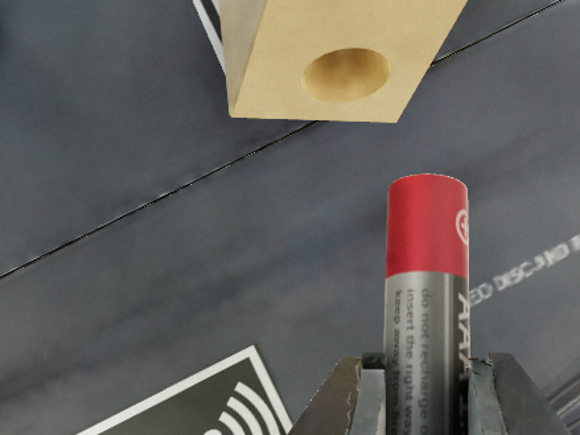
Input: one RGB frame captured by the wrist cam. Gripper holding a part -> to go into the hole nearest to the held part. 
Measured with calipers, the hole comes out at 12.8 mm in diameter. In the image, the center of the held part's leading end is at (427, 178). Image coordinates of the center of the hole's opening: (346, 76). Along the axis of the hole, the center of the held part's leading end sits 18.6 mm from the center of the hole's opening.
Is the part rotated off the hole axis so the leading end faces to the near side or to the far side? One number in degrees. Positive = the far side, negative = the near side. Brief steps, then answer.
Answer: If it were straight, the part would be seen about 63° from end-on
It's seen about 68° from end-on
Its rear end leans 68 - 63 = 5° to the far side, so its leading end points to the near side
=> -5
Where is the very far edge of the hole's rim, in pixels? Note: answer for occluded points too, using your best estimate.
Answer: (352, 100)
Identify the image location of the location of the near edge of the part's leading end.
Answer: (425, 163)
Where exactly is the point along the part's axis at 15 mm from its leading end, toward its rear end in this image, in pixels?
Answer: (426, 292)
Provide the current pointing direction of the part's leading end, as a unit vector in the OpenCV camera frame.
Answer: [0.03, -0.90, 0.43]
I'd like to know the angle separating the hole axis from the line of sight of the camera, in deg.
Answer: 54°
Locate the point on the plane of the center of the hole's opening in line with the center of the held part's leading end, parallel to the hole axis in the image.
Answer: (400, 64)
